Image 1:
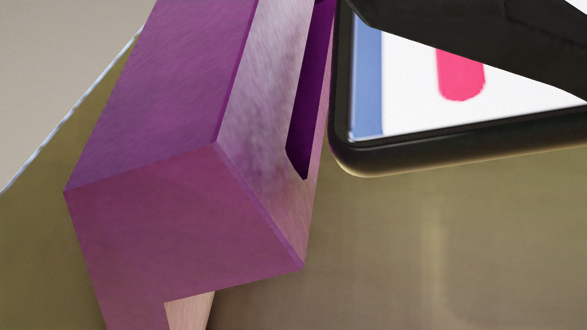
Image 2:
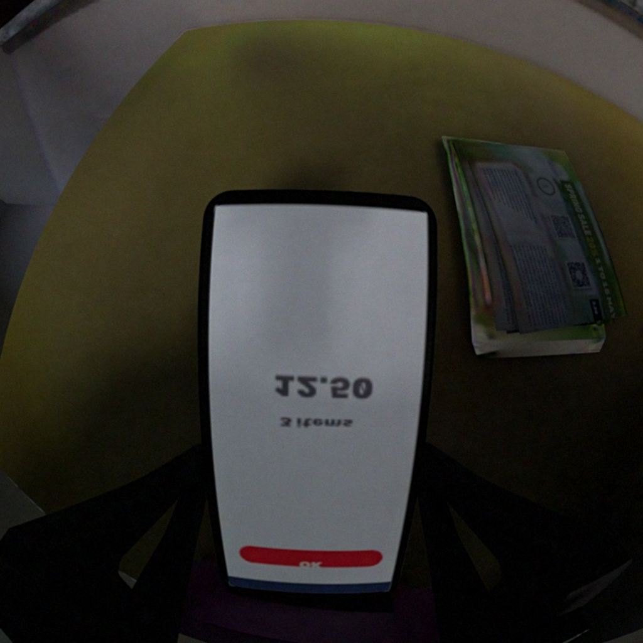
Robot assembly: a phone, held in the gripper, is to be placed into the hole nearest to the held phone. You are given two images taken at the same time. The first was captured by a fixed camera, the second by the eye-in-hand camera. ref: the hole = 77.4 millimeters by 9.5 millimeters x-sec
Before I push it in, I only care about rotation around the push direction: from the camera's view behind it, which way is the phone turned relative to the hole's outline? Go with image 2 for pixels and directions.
Counterclockwise
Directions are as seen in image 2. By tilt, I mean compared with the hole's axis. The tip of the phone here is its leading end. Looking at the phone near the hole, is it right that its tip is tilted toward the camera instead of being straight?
Yes
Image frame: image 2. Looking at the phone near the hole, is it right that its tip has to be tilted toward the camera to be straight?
No
